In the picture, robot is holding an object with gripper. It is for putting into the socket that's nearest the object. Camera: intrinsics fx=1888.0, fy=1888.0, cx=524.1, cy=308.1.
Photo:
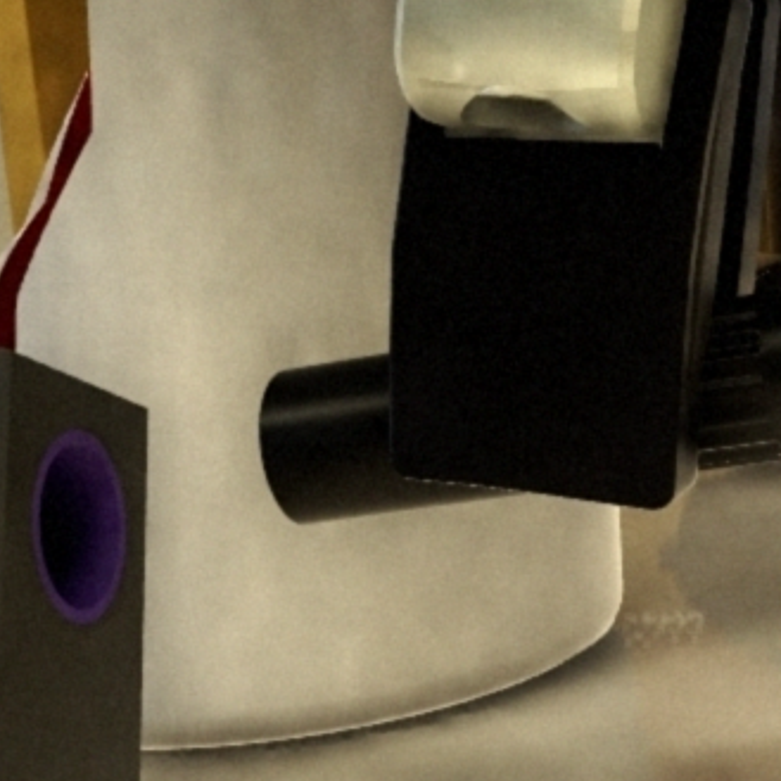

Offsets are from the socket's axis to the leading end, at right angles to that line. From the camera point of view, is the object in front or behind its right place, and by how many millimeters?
Behind, 5 mm
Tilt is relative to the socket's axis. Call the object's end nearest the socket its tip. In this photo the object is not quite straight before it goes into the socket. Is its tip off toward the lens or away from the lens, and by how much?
Away from the lens, 4°
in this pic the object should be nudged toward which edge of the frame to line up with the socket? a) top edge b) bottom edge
b
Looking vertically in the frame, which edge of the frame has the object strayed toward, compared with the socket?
The top edge
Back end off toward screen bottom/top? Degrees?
Toward screen top, 3°
